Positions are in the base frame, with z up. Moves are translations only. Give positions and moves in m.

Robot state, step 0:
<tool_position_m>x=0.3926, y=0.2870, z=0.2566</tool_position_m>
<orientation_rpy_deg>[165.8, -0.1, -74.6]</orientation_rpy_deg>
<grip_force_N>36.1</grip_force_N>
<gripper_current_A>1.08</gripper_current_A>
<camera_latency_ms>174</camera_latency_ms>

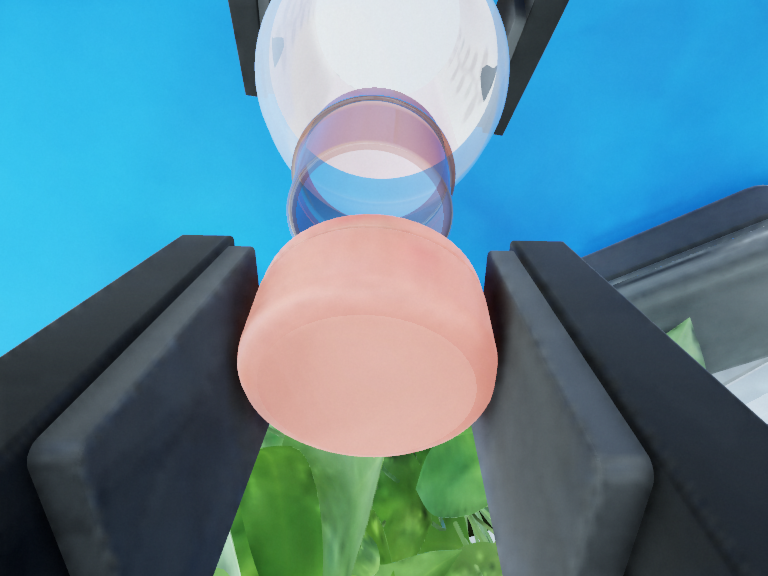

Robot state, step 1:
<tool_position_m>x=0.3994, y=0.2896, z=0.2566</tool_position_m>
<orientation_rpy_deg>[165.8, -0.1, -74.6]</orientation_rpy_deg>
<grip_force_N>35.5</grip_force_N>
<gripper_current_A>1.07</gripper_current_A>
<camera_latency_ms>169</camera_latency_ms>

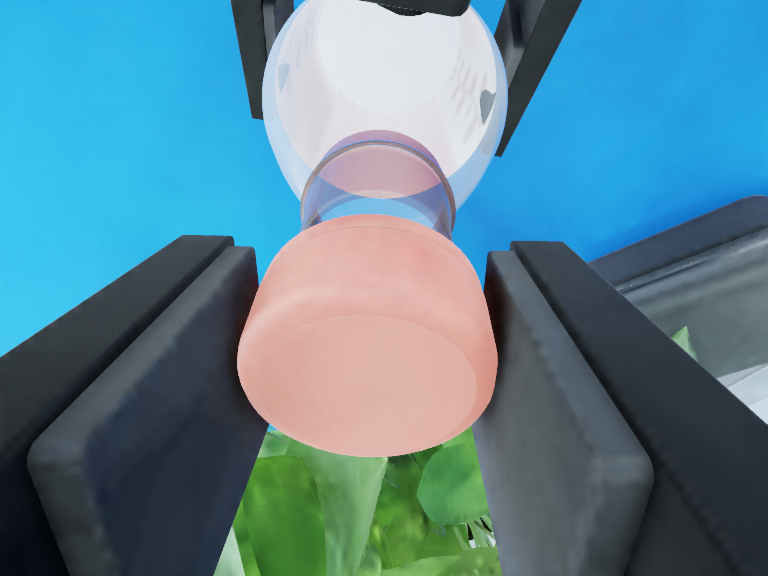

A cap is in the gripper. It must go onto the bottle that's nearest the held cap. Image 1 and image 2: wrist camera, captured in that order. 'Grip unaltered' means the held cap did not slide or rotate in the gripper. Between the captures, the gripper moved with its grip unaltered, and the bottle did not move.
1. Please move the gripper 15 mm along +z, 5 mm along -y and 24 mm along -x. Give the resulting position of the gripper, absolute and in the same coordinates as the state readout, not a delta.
x=0.3754, y=0.2846, z=0.2716
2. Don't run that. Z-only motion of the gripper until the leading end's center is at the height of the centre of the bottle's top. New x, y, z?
x=0.3994, y=0.2896, z=0.2432
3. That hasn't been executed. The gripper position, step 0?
x=0.3926, y=0.2870, z=0.2566
